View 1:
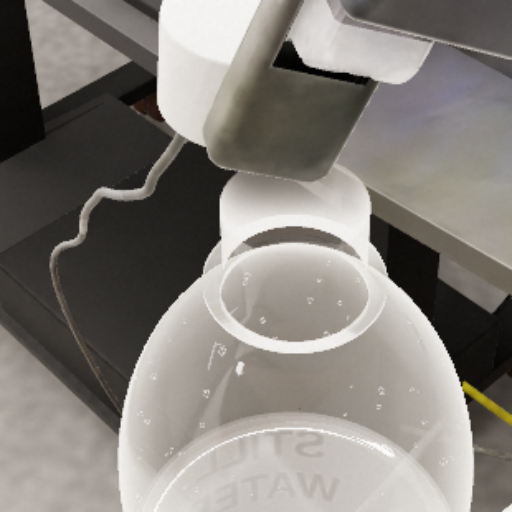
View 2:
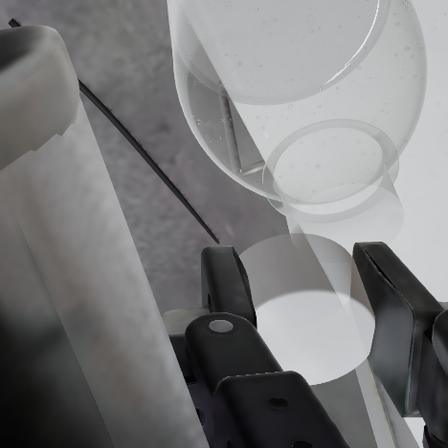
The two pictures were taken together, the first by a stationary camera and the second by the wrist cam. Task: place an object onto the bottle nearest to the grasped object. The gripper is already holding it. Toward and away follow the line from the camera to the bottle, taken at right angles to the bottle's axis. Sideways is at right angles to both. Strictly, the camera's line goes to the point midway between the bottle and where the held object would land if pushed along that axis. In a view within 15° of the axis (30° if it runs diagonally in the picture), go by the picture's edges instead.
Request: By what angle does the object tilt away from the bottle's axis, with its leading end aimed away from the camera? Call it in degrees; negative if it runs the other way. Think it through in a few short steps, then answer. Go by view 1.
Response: Leading end at [243, 99]
10 mm back along its center line: [247, 51]
If it were straight, that would be at [242, 52]
The difference has a component of 0.7 px away from the camera
At about 3.54 px/mm, that's 0.7 / 3.54 = 0.2 mm
Its rear end leans asin(0.2 / 10) = 1° that way, so its leading end points toward the camera
=> -1

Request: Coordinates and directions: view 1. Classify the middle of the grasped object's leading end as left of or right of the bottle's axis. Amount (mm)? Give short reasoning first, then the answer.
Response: Leading end at [243, 99], bottle at [294, 275]
Gap along the axis ≈ 30.1 mm
Pushed straight on, it lands at [247, 226]
Its miss has a component of 46.7 px left
Scale that way ≈ 5.48 px/mm
Offset = 46.7 / 5.48 = 8.5 mm
=> Left, 8.5 mm

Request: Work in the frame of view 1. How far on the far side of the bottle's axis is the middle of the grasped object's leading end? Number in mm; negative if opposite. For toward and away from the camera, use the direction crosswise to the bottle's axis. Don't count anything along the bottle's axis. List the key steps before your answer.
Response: View 1: leading end at [243, 99], bottle at [294, 275]
View 2: leading end at [290, 283], bottle at [330, 177]
Let g be the gap along the axis, d the offset away from view 1's camera, and s the offset to the right in view 1
s ≈ -8.5 mm
In view 1 it looks 30.1 mm out along the axis: 0.7 g + 0.72 d + 0.02 s = 30.1
In view 2 it looks 20.5 mm out along the axis: 0.68 g - 0.4 d - 0.62 s = 20.5
Solving: g = 30.0 mm, d = 12.9 mm
=> 12.9
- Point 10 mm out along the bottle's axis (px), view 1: [294, 235]
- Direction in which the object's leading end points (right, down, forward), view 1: [-0.04, 0.77, 0.64]
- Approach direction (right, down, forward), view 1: [0.05, 0.76, 0.65]
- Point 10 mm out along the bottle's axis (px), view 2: [339, 203]
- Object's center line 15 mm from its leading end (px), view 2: [302, 332]
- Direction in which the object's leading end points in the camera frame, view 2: [0.05, -0.60, 0.80]
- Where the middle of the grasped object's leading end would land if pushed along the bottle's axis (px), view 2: [270, 195]

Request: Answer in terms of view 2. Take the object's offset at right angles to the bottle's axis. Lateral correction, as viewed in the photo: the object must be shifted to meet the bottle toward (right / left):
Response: Right

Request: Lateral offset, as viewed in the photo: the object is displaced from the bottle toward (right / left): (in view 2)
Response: Left

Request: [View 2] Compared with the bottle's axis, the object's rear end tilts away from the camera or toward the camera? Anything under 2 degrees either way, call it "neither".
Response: Toward
